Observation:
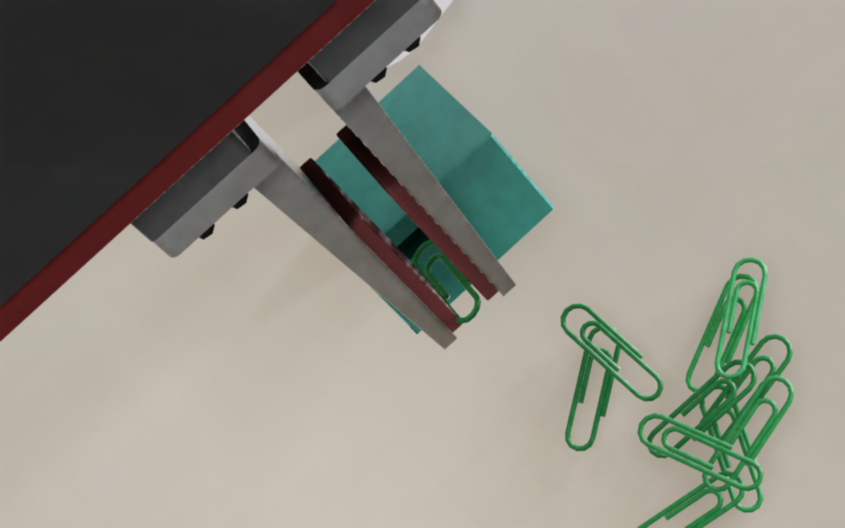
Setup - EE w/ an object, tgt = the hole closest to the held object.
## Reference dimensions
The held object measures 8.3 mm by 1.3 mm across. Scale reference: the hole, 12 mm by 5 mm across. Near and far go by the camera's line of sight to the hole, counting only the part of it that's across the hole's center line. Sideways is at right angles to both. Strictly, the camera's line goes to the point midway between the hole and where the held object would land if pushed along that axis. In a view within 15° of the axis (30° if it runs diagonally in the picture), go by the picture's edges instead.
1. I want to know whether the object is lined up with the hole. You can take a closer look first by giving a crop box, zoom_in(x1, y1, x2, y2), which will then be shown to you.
zoom_in(340, 200, 480, 340)
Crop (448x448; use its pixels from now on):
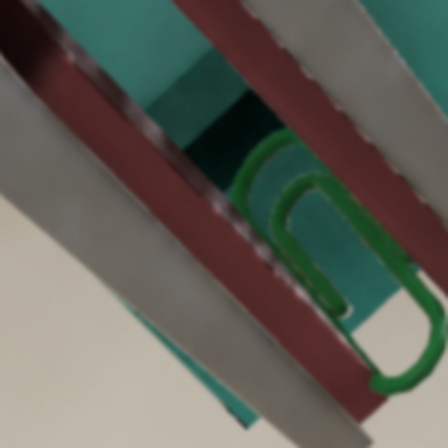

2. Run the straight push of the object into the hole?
Not yet. Turn the object 10 degrees clockwise, as seen from its rear end. Move the object 2.1 mm left. Then slide it straight in.

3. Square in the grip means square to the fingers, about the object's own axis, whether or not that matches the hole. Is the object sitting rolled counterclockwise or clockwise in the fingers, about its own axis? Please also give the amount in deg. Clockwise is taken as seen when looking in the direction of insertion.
Counterclockwise, 10 degrees

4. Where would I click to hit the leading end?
[253, 154]

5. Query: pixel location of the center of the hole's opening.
[216, 159]

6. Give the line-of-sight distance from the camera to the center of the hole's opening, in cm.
40.4 cm

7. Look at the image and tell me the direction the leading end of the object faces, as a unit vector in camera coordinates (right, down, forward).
[-0.38, -0.45, 0.81]

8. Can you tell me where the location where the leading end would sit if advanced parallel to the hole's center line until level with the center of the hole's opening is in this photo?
[239, 138]

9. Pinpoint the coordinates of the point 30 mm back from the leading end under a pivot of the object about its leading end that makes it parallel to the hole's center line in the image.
[445, 370]

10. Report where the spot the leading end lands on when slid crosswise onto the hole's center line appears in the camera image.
[230, 175]

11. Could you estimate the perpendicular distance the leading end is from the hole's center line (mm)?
2.1 mm
